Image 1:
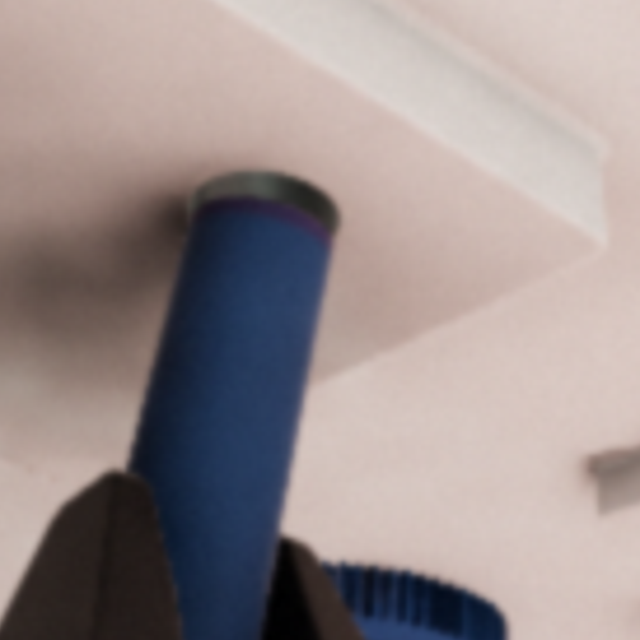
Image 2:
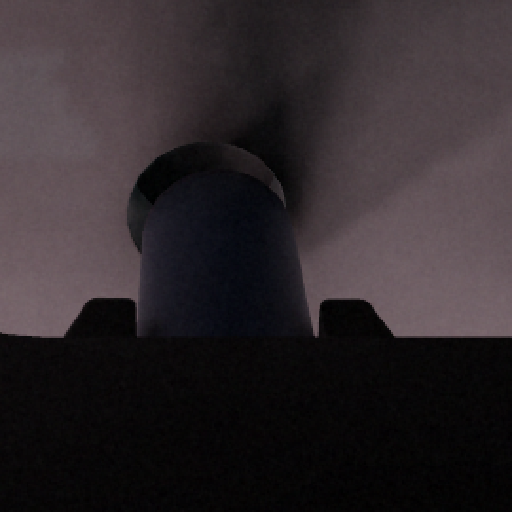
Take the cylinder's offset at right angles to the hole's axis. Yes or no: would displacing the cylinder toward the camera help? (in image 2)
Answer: Yes

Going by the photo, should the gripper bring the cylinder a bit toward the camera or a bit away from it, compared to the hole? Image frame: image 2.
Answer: A bit toward the camera, 1.6 mm.

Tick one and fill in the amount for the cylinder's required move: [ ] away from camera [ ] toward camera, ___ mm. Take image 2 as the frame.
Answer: Toward camera, 1.6 mm

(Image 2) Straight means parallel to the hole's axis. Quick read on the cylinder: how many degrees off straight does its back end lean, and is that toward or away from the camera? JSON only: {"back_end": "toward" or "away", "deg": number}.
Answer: {"back_end": "toward", "deg": 10}

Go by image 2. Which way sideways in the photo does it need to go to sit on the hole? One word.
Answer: left

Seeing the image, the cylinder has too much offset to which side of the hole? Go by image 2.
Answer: The right
